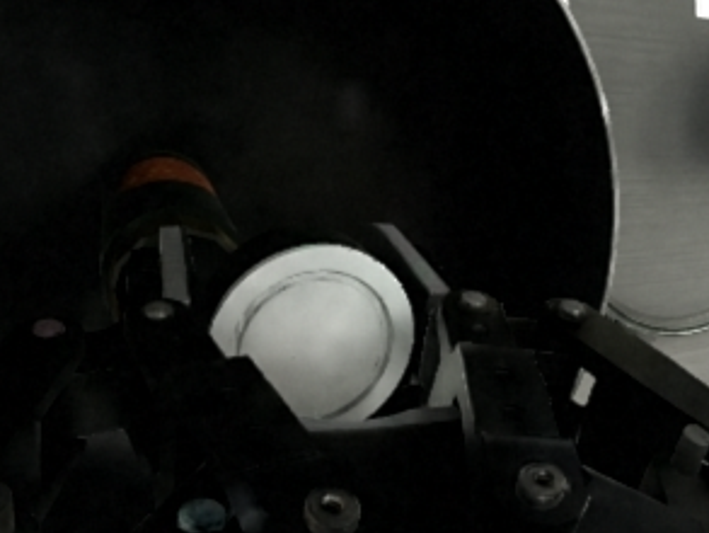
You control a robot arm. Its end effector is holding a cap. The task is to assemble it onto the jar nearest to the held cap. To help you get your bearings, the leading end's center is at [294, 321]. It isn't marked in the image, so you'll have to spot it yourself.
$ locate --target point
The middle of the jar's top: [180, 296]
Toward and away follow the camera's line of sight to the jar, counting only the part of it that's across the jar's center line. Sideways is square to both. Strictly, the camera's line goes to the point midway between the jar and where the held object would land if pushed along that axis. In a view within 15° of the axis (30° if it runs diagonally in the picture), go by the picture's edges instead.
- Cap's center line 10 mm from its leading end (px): [306, 340]
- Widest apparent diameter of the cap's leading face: 198 px
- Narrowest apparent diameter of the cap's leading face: 174 px
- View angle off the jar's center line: 24°
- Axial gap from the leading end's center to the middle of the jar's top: 36 mm
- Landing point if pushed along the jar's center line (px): [260, 259]
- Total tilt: 3°
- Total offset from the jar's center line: 22 mm
